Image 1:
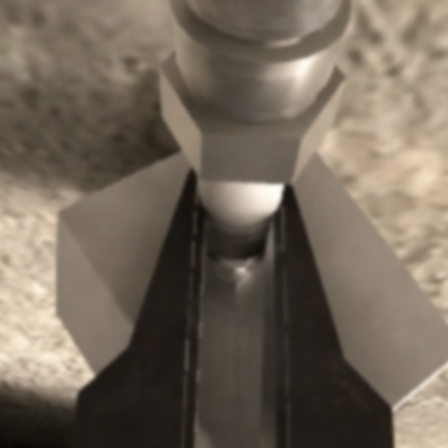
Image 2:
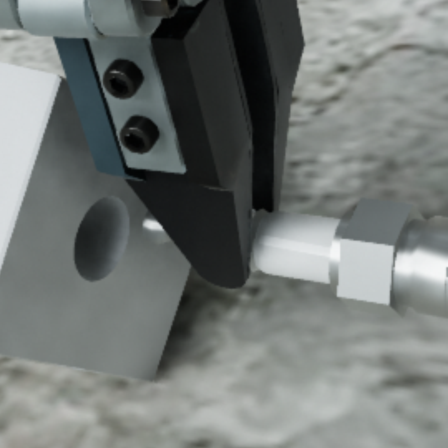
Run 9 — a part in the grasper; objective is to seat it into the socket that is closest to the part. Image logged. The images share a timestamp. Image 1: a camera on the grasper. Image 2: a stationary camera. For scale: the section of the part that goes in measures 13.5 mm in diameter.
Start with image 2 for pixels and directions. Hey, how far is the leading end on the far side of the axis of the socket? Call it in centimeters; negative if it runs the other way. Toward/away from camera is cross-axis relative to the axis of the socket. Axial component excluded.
0.81
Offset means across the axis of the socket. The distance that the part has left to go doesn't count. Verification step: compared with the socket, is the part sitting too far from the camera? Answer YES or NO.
YES
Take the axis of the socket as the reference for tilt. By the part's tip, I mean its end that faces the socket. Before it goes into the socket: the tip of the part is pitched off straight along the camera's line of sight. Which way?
Toward the lens
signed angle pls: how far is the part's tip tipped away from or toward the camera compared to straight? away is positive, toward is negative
-8°
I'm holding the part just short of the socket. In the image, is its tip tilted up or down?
Down
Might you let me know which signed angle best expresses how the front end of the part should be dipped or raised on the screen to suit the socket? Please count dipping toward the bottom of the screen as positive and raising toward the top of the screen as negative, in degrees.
-8°
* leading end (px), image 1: (232, 265)
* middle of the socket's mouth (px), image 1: (281, 299)
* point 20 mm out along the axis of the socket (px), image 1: (326, 245)
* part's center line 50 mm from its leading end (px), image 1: (257, 28)
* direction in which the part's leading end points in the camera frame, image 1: [-0.08, 0.47, 0.88]
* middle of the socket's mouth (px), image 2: (102, 239)
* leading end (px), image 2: (149, 224)
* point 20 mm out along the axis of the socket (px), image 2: (200, 270)
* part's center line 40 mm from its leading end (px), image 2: (382, 258)
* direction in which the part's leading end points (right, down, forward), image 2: [-0.81, -0.16, 0.56]
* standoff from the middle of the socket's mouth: 0.29 cm
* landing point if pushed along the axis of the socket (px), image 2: (136, 220)
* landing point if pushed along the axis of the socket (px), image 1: (227, 273)
